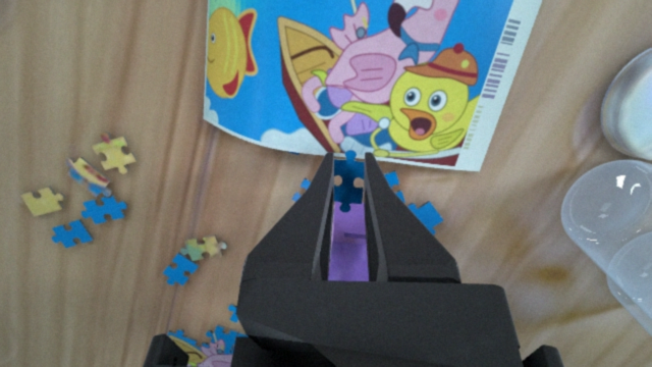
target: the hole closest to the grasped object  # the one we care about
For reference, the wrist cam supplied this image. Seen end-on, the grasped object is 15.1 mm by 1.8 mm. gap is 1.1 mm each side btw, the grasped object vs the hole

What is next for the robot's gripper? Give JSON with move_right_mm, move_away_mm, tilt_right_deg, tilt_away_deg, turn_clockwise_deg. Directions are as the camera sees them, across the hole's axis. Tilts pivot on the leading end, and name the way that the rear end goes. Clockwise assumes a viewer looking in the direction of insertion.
{"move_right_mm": 9.8, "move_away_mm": 0.0, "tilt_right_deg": 1, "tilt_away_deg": -8, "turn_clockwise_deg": -3}
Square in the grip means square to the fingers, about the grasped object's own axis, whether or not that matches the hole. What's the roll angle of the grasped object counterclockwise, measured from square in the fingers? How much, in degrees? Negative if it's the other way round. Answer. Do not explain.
-1
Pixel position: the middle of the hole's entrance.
[361, 236]
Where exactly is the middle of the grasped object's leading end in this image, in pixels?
[344, 211]
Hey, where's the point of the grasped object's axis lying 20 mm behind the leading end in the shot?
[349, 171]
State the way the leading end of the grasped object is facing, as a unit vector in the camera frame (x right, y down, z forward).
[-0.09, 0.96, 0.27]
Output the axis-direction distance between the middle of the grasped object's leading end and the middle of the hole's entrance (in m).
0.0121
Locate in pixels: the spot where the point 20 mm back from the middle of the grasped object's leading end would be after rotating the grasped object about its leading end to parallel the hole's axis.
[349, 173]
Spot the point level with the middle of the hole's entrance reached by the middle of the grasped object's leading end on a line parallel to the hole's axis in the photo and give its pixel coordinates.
[341, 233]
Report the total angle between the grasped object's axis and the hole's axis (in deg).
9
